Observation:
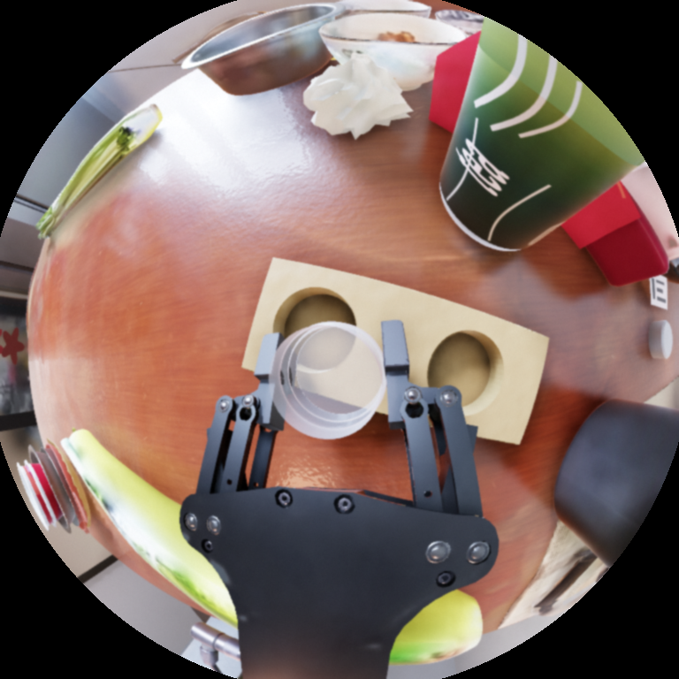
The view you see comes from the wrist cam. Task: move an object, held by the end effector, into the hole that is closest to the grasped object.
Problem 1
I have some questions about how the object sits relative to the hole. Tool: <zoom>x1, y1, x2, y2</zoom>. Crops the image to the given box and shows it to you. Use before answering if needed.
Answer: <zoom>190, 180, 500, 490</zoom>
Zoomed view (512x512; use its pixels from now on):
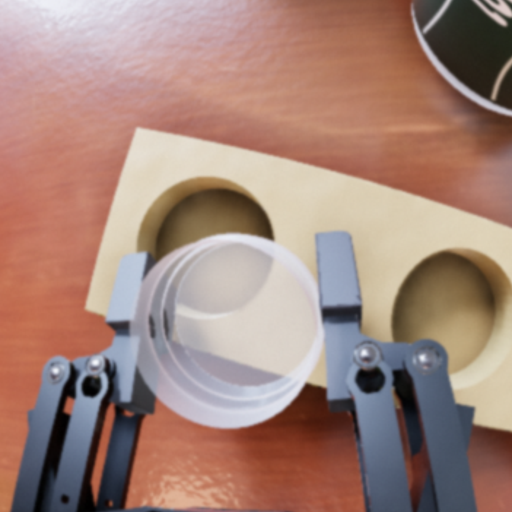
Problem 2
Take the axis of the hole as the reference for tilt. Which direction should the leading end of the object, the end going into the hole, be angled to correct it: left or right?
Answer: left
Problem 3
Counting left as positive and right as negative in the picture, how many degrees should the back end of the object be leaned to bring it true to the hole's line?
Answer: -3°
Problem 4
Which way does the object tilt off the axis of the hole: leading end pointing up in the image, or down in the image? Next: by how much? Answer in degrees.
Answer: up, 4°
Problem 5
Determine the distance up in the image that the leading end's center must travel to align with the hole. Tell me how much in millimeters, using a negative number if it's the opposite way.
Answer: 17
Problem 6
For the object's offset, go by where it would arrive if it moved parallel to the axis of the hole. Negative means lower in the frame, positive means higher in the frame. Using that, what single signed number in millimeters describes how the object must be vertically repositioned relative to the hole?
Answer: +17 mm
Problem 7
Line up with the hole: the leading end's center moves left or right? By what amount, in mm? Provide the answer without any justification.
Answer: left, 13 mm
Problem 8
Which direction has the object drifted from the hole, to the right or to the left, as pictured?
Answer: It has drifted to the right.
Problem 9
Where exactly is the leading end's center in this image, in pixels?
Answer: (244, 316)
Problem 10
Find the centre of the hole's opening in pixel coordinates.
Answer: (202, 246)
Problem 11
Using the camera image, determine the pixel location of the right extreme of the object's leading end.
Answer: (320, 317)
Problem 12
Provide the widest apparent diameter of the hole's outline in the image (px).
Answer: 143 px
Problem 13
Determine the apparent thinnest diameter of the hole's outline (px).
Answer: 137 px
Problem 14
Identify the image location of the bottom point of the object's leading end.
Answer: (245, 387)
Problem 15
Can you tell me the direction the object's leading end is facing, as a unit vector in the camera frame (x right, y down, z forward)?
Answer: [0.19, -0.03, 0.98]
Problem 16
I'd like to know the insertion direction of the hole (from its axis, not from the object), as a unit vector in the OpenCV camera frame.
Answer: [0.14, 0.04, 0.99]
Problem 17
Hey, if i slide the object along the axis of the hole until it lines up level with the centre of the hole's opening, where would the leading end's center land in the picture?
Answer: (250, 312)
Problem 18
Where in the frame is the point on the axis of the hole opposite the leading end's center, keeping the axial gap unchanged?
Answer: (191, 243)
